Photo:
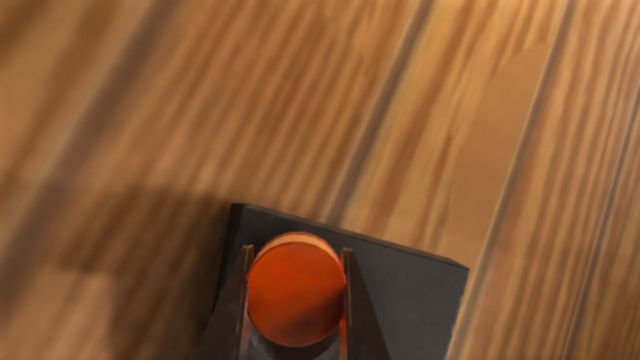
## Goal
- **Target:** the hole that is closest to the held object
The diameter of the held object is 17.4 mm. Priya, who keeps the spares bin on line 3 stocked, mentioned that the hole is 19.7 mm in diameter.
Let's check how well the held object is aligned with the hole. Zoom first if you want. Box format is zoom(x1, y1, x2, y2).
zoom(160, 70, 450, 360)
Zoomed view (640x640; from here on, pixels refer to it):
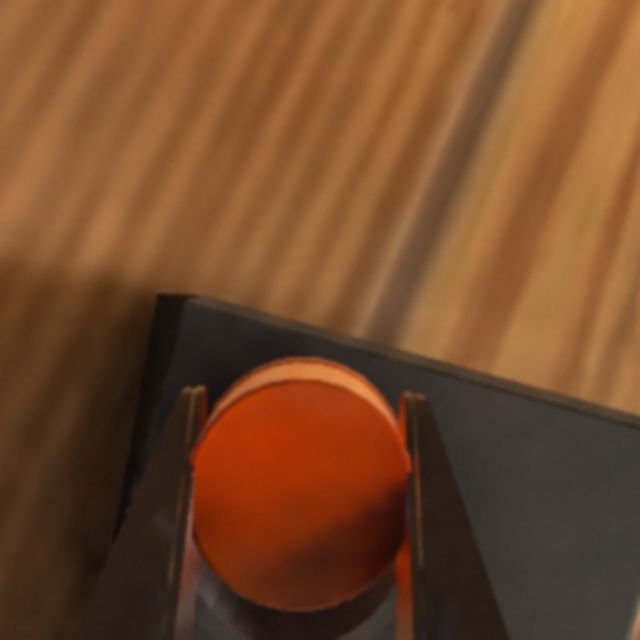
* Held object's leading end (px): [302, 459]
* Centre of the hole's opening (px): [293, 536]
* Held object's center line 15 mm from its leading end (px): [300, 480]
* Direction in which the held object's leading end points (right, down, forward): [-0.03, 0.04, 1.00]

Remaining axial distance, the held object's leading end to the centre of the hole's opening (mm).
Unclear from nearly end-on: about 0 to 11 mm. A look from the side would settle it.
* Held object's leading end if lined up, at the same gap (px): [292, 547]
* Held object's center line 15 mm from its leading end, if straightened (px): [298, 485]
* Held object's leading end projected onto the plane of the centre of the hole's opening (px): [303, 451]

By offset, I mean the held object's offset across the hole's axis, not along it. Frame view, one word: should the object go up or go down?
down

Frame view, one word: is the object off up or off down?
up

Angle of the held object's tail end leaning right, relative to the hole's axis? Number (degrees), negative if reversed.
1

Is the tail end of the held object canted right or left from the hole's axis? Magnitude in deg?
1° right
